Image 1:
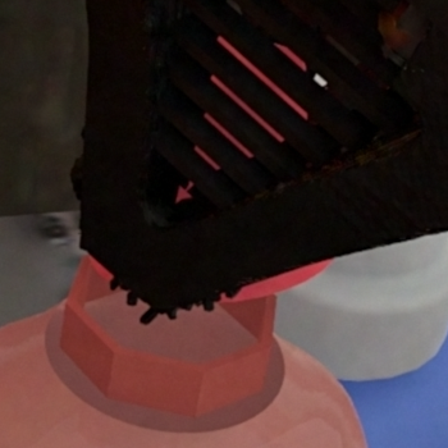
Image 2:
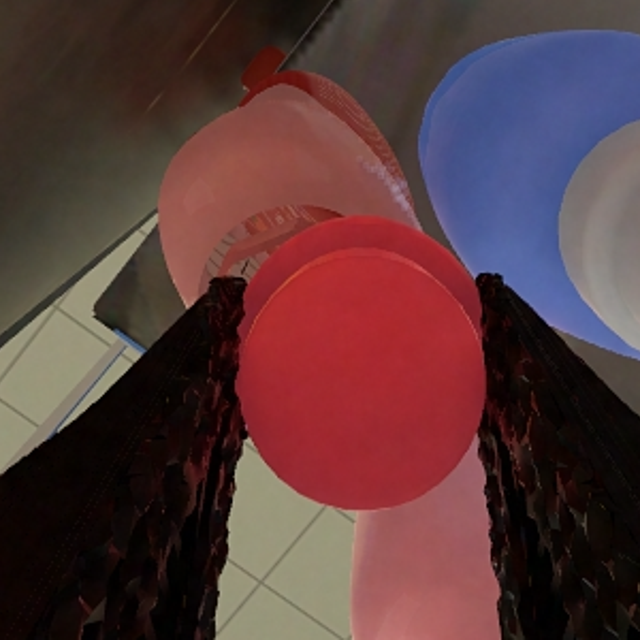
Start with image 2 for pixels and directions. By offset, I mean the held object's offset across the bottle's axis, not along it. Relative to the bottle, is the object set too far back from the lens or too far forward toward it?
Too far forward toward the lens, 1.0 mm.
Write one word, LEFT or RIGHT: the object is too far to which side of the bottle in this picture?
RIGHT
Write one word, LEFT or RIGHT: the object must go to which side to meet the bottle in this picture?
LEFT
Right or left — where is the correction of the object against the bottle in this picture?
Left
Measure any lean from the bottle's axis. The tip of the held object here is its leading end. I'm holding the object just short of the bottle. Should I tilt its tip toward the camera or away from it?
Toward the camera.
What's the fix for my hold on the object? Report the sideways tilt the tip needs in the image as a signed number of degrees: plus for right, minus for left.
-2°
